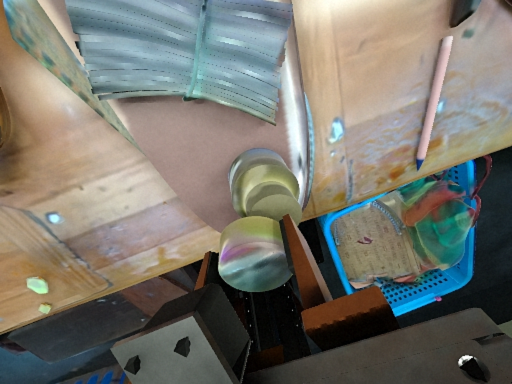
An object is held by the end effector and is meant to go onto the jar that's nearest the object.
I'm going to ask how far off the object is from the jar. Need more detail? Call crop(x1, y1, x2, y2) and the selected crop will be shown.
crop(170, 170, 340, 340)
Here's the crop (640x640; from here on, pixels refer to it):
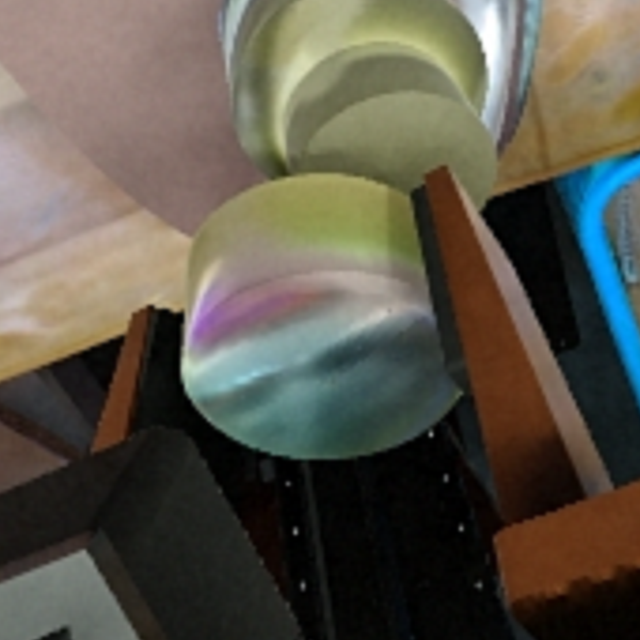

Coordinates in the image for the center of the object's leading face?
(320, 274)

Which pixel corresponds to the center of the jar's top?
(396, 181)

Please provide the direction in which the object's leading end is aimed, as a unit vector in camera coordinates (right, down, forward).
[-0.08, -0.56, 0.82]

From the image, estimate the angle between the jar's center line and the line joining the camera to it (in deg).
36.8

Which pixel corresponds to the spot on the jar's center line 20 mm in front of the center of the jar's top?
(424, 250)

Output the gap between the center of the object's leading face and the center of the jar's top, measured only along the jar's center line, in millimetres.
8.1

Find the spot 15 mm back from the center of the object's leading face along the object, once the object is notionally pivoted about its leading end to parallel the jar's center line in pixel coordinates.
(333, 334)

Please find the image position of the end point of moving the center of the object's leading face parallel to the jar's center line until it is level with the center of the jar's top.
(314, 245)

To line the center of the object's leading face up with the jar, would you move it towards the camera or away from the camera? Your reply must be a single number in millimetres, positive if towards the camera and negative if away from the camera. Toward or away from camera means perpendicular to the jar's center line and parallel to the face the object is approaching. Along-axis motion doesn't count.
8.9

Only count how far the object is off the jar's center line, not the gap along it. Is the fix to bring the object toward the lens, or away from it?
Toward the lens, 8.9 mm.

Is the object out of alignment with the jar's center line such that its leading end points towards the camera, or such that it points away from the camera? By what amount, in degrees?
5.9 degrees towards

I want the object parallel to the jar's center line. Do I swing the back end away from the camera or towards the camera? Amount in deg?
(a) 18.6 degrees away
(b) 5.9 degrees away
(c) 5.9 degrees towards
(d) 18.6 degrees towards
c

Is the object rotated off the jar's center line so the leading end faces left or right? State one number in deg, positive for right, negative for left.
5.7

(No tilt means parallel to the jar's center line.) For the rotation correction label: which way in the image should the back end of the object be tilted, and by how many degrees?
Right, 5.7°

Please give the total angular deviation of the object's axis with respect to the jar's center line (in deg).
8.1
